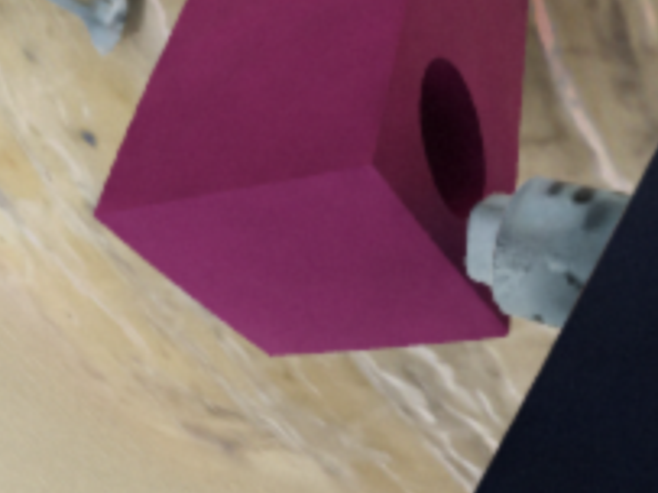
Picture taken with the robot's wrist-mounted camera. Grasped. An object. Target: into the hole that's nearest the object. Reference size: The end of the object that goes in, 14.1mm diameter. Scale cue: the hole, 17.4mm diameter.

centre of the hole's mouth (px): (455, 138)
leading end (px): (478, 233)
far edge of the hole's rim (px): (482, 138)
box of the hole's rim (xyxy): [419, 57, 485, 220]
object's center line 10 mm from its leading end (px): (574, 257)
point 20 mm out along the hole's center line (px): (640, 103)
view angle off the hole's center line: 69 degrees
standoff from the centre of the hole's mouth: 2.6 mm
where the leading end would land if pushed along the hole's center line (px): (455, 237)
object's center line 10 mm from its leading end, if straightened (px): (576, 219)
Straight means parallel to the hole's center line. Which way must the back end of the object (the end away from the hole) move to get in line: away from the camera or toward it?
Away from the camera
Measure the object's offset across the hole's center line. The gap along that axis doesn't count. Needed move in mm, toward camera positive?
-4.7 mm
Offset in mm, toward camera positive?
4.7 mm
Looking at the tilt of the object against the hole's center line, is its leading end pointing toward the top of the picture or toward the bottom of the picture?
up
